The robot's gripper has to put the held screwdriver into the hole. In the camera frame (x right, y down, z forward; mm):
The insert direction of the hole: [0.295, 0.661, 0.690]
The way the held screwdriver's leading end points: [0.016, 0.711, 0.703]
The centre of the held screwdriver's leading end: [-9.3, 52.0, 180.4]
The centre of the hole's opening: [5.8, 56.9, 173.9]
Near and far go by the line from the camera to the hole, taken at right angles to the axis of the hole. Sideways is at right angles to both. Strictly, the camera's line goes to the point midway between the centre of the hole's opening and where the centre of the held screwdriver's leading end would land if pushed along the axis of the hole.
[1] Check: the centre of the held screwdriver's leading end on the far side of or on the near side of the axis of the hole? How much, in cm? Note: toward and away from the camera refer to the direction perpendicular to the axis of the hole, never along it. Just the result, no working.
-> Far side, 1.46 cm
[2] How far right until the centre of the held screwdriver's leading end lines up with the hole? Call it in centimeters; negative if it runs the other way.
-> 0.85
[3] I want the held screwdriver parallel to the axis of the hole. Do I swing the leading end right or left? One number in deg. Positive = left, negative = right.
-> -15
